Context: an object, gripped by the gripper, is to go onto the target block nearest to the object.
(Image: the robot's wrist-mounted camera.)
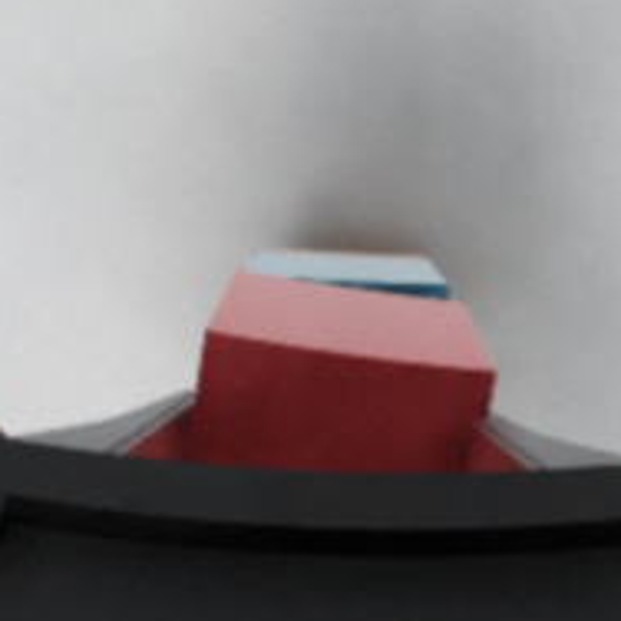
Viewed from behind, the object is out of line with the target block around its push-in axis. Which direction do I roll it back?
Counterclockwise

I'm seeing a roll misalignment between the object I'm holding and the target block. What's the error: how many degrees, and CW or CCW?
6° CW

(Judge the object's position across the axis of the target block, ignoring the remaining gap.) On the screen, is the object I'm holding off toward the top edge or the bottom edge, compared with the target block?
top

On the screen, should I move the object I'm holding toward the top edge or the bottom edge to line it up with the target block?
bottom

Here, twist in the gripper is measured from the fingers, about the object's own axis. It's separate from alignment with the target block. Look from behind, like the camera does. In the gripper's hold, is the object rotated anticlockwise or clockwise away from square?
It's rotated clockwise by 7 degrees.

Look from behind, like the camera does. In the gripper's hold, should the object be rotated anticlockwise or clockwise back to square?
It should be rotated anticlockwise by 7 degrees.

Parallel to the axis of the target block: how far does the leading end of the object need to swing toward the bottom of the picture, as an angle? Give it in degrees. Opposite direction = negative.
+5

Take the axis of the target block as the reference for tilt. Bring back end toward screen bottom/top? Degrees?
Toward screen top, 5°

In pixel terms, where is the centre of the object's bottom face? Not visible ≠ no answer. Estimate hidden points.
(330, 391)

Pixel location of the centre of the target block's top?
(340, 377)

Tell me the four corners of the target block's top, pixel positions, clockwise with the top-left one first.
(241, 273), (450, 283), (437, 473), (230, 463)

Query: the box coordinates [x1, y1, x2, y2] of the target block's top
[230, 273, 450, 473]

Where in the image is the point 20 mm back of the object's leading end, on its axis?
(329, 431)

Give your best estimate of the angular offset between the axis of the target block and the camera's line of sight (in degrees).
14

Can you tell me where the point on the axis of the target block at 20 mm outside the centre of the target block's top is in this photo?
(342, 404)

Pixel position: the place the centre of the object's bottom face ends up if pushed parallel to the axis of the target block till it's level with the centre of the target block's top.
(330, 367)

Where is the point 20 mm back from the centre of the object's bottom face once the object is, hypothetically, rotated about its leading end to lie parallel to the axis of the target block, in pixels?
(331, 422)
